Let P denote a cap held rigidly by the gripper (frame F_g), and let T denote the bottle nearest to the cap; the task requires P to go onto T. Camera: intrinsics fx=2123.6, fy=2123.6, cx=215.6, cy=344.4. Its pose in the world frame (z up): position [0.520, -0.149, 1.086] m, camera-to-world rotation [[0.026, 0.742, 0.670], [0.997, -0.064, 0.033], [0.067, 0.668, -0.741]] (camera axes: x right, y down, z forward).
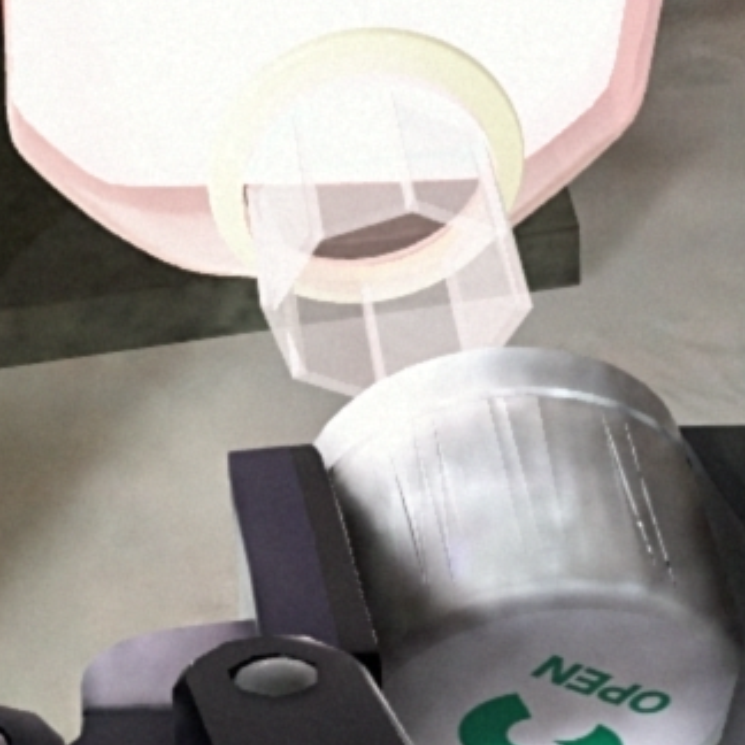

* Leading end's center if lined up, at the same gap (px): (445, 543)
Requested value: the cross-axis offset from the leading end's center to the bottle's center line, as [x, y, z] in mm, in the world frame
[7.5, -2.9, 0.0]
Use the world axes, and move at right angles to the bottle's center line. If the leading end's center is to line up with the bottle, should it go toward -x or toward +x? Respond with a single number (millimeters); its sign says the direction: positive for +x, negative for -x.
7.5
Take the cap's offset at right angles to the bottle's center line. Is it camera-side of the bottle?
Yes.
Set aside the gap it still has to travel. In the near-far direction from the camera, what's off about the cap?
It's too near the camera.
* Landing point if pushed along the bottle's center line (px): (432, 243)
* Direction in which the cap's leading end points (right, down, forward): [-0.07, -0.71, 0.70]
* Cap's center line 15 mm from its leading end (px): (517, 628)
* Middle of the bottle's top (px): (398, 307)
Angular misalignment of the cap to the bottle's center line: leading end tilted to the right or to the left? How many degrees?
1 deg right
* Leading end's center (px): (486, 477)
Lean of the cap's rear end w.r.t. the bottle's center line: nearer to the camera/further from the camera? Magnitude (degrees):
3 deg further
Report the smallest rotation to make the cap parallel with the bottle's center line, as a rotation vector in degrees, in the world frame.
[0, -4, 0]
